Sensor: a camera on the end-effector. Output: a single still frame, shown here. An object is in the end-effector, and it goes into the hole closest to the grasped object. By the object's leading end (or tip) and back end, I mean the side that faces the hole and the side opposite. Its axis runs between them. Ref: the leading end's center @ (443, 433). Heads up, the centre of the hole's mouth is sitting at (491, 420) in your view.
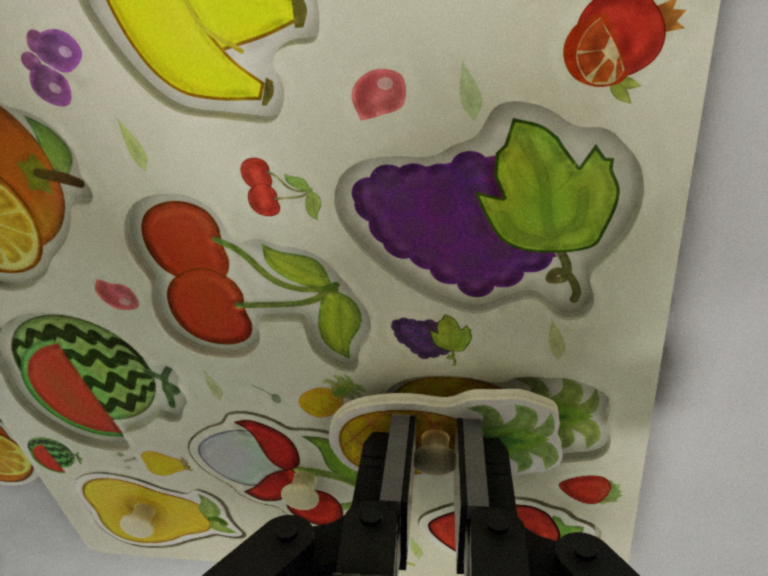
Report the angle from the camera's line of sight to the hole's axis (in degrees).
50.1
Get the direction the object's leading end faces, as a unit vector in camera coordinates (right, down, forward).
[0.08, -0.67, 0.74]
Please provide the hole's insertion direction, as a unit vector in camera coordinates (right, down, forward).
[0.15, -0.64, 0.75]
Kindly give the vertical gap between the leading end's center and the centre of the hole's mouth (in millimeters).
7.3
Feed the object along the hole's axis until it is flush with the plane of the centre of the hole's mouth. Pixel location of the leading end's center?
(445, 414)
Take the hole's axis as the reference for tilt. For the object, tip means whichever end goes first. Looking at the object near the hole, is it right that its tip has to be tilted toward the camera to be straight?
No
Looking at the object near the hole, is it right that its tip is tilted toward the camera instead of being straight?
Yes
